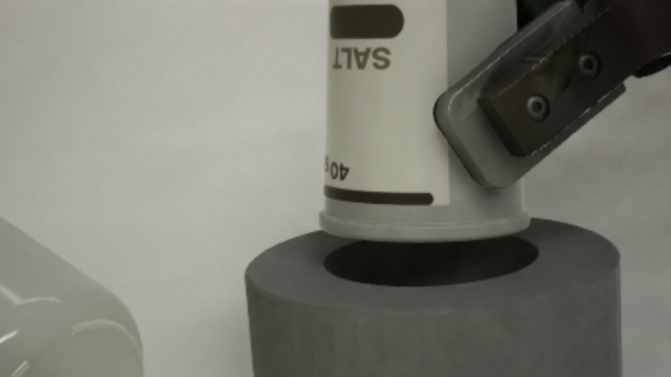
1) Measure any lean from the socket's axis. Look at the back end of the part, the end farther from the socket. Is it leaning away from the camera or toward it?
Away
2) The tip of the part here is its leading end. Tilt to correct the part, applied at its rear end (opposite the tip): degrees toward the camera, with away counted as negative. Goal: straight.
6°
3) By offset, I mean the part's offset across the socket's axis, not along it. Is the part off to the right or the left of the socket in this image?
The left
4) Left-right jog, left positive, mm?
-1 mm
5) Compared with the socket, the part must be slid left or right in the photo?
Right
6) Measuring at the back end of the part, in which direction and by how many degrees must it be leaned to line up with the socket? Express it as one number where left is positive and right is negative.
+3°
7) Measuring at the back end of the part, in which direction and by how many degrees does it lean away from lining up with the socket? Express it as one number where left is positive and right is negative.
-3°
